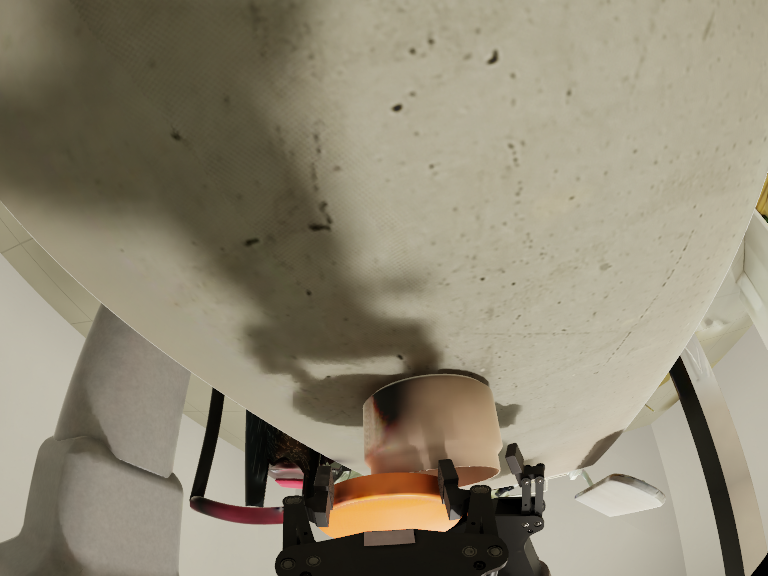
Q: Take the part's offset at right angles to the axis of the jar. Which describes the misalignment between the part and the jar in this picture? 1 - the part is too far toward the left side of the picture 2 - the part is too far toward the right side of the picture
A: 1

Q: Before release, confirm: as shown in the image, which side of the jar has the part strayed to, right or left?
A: Left

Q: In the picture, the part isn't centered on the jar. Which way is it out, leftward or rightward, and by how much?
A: Leftward, 31.1 mm

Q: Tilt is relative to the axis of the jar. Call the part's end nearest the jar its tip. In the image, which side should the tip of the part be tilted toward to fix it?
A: Right

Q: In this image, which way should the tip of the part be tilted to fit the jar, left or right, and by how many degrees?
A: Right, 2 degrees

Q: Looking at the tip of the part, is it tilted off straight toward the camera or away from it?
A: Away

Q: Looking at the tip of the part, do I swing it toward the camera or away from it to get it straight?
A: Toward

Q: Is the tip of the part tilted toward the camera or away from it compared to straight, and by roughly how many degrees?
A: Away from the camera, 16°
